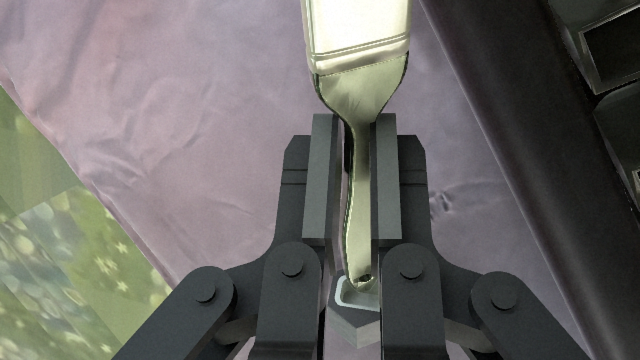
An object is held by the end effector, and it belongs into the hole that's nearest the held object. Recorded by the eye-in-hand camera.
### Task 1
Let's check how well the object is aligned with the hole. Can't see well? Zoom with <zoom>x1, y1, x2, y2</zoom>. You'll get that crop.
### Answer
<zoom>280, 210, 410, 340</zoom>
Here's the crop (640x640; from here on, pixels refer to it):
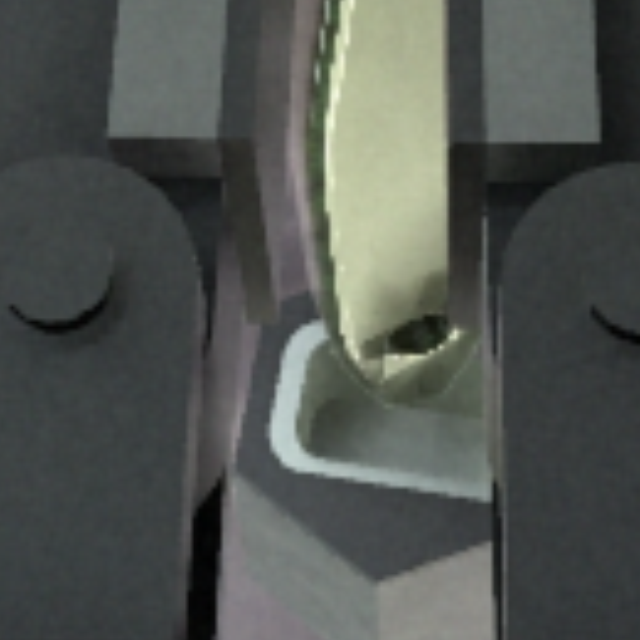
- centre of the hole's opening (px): [404, 409]
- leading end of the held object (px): [406, 371]
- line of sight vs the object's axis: 29 deg
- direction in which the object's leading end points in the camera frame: [0.07, 0.64, 0.77]
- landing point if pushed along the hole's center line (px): [406, 385]
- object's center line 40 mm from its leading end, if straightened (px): [402, 112]
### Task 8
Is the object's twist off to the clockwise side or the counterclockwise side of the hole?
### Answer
counterclockwise
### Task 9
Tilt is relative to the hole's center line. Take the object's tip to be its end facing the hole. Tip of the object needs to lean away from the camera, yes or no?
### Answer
Yes
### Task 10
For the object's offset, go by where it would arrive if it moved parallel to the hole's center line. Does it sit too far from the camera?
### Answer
Yes.
